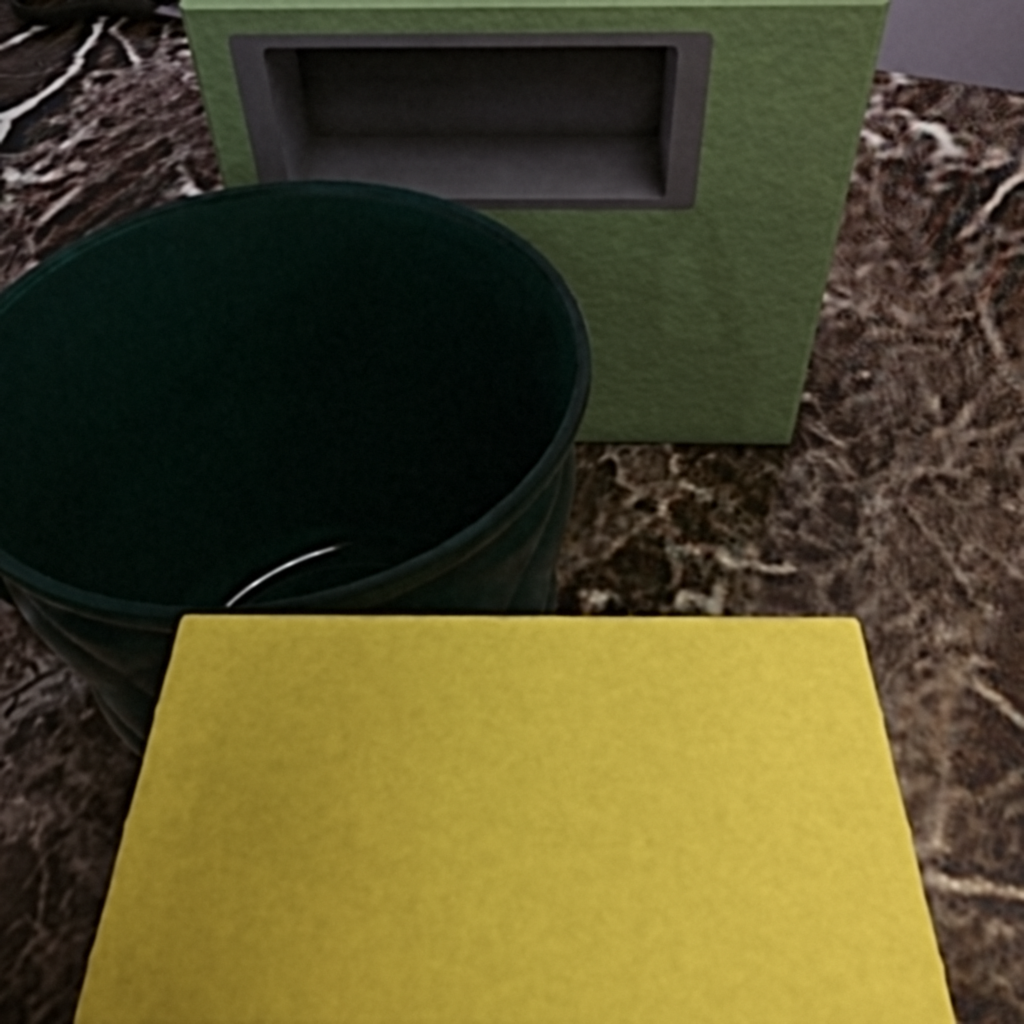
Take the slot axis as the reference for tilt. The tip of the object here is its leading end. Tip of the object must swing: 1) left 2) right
2
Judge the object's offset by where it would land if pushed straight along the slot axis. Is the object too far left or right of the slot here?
right
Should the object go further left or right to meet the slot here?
left
